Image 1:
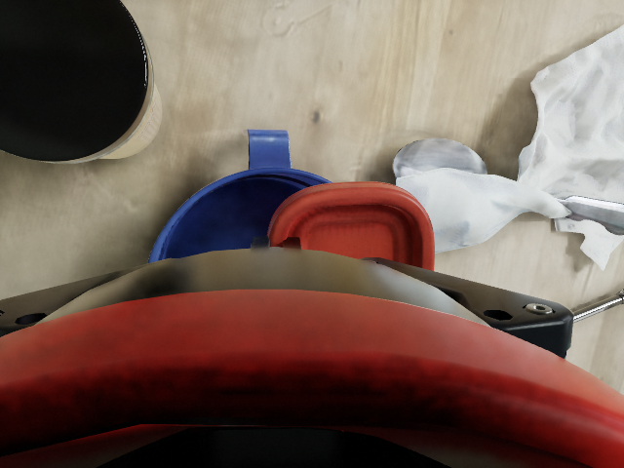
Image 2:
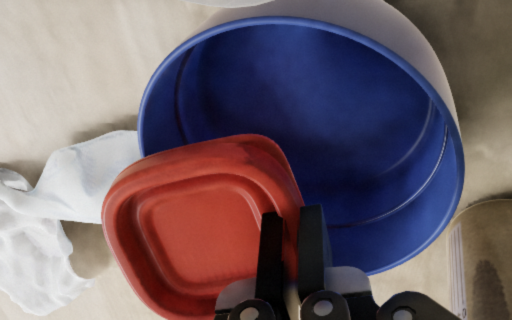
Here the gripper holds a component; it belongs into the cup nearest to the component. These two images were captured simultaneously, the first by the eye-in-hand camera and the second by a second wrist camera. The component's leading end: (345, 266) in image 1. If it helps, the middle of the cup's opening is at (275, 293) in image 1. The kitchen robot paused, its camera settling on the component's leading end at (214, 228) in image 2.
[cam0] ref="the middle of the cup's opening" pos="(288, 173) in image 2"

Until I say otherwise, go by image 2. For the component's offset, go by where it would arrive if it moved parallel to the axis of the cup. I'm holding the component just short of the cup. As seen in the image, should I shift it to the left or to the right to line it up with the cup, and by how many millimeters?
To the right, 16 mm

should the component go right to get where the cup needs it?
yes

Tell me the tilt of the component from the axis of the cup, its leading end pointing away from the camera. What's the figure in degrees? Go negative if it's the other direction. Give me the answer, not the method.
13

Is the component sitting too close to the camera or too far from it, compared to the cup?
Too far
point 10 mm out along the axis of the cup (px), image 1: (280, 300)
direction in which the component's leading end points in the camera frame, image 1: [-0.07, -0.30, 0.95]
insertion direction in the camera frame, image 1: [-0.27, -0.15, 0.95]
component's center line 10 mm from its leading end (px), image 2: (209, 245)
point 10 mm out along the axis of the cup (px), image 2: (282, 193)
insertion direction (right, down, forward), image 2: [0.25, -0.61, 0.75]
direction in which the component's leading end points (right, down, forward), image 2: [0.11, -0.46, 0.88]
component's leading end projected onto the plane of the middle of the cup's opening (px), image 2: (224, 205)
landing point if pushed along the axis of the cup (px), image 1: (336, 260)
